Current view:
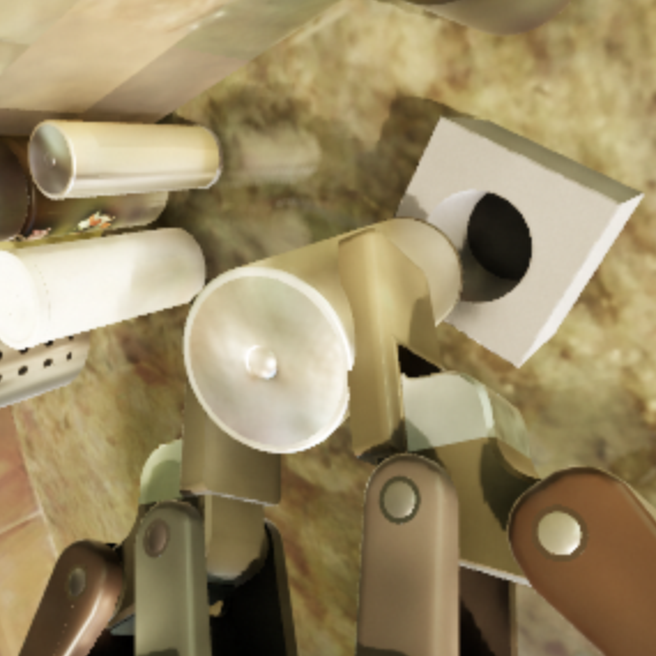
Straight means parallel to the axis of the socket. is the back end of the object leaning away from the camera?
no
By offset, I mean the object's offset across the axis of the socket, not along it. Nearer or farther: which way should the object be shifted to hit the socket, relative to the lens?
Nearer
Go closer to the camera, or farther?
Closer.
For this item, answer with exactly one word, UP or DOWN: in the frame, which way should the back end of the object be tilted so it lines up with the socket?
UP
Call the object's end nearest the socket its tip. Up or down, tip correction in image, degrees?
Down 3°
